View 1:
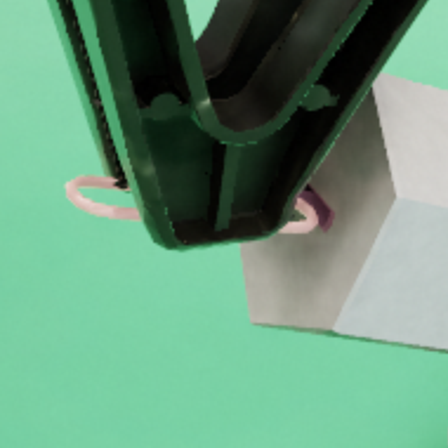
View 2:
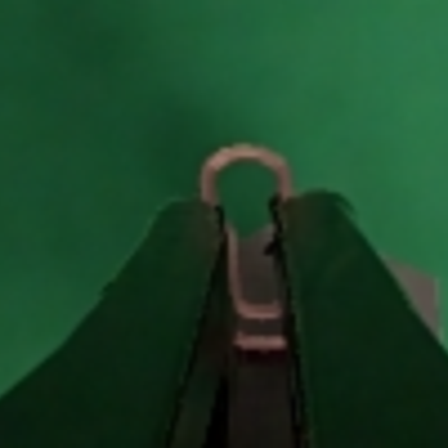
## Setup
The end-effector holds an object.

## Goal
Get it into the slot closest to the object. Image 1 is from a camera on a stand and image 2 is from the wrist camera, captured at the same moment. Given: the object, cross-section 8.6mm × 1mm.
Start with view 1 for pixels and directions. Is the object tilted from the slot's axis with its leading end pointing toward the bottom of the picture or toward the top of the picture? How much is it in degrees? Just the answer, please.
5 degrees up
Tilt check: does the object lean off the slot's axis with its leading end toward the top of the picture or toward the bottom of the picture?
up
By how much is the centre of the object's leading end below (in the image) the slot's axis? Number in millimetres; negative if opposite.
1
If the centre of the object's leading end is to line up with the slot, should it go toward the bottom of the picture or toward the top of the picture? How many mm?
1 mm up
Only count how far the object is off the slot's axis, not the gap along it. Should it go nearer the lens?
No
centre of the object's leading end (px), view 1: [314, 213]
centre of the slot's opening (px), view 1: [308, 198]
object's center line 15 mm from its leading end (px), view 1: [189, 201]
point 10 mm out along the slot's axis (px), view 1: [231, 182]
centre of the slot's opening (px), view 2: [293, 352]
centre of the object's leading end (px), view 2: [265, 347]
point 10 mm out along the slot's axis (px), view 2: [291, 299]
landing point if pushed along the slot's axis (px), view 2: [265, 349]
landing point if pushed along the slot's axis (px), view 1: [317, 213]
